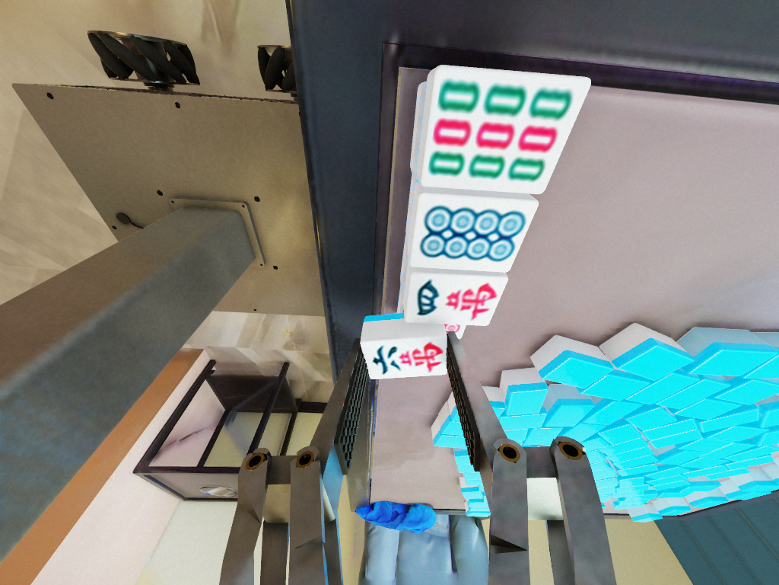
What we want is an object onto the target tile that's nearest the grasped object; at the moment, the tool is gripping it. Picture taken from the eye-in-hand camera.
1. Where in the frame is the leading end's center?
[404, 331]
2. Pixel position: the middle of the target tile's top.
[433, 321]
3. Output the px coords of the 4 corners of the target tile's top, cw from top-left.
[401, 300], [475, 304], [461, 339], [396, 336]
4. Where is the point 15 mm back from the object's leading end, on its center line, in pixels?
[405, 347]
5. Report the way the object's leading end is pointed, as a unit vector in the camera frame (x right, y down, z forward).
[0.02, -0.57, 0.82]
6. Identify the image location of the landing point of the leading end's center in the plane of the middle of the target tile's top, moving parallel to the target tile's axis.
[403, 320]
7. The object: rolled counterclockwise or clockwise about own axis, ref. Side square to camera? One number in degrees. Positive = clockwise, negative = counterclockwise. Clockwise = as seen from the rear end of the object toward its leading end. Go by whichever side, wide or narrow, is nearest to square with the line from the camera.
-4
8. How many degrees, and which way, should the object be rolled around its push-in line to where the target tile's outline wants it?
12° clockwise.
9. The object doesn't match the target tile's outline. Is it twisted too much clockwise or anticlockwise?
anticlockwise
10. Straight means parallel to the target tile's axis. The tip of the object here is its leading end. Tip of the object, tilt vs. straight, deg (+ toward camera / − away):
-4°
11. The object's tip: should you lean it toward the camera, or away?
toward
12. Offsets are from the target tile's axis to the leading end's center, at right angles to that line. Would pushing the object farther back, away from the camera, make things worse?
No
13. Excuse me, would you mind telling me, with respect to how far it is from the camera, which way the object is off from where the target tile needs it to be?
Too near the camera
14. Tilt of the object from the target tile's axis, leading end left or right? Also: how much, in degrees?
0°
